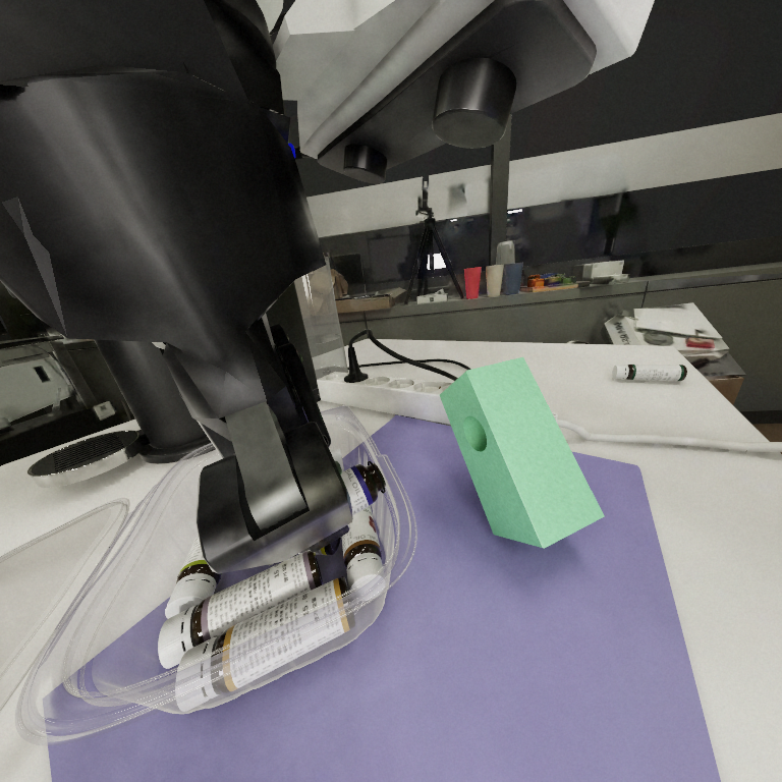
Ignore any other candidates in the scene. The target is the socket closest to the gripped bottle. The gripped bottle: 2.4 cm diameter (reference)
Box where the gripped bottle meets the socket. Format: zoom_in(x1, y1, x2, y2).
zoom_in(270, 290, 540, 560)
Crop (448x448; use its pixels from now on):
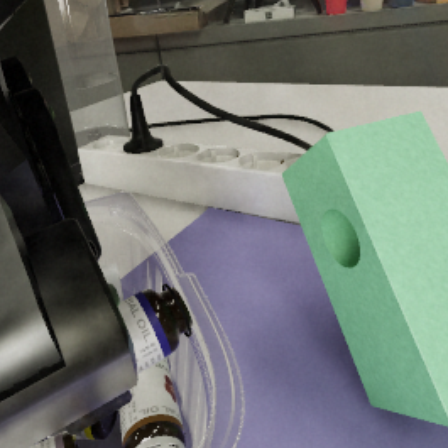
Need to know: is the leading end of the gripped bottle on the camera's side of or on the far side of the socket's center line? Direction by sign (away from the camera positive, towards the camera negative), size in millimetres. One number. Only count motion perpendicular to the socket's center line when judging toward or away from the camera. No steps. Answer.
-0.5
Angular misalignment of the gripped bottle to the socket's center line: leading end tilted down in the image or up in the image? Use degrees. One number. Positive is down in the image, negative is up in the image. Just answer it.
-11
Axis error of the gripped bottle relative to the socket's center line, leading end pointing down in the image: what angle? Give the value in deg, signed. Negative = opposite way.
-11
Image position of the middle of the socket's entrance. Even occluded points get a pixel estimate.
(339, 238)
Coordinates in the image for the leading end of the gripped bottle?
(182, 306)
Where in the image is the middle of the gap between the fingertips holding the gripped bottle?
(88, 374)
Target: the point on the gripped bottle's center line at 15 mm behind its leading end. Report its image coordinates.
(145, 327)
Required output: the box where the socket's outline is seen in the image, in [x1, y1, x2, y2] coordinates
[321, 208, 360, 267]
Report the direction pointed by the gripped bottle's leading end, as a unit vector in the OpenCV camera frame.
[0.86, -0.39, 0.34]
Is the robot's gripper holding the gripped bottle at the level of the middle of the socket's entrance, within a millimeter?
no
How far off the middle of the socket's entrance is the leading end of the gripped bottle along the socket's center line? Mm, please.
71.5 mm
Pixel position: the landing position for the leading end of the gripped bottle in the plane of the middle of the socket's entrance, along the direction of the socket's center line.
(345, 251)
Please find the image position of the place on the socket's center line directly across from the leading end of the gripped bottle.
(177, 291)
